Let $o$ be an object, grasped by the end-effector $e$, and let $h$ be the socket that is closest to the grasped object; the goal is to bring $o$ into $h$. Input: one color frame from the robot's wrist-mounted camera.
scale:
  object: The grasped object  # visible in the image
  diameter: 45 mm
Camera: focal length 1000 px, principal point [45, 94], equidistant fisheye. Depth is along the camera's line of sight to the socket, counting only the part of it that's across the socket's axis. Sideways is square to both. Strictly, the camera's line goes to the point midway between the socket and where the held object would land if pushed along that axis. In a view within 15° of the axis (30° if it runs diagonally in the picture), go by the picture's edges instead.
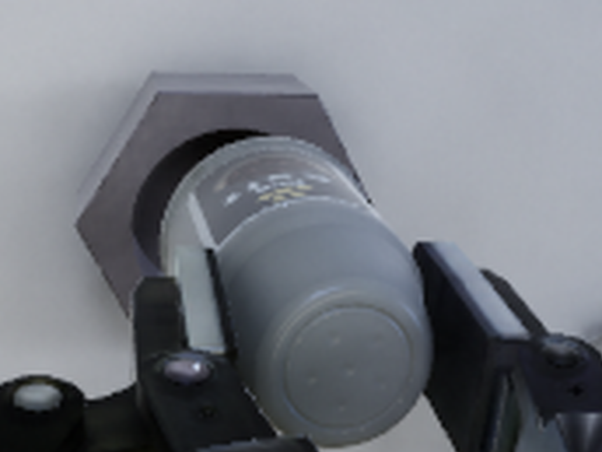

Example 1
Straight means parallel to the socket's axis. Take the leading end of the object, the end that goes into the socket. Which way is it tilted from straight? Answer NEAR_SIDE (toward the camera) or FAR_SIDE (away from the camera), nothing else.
FAR_SIDE
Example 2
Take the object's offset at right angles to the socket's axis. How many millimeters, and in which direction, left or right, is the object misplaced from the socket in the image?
6 mm, right
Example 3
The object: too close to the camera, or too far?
Too close
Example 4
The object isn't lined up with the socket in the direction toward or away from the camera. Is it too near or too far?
Too near
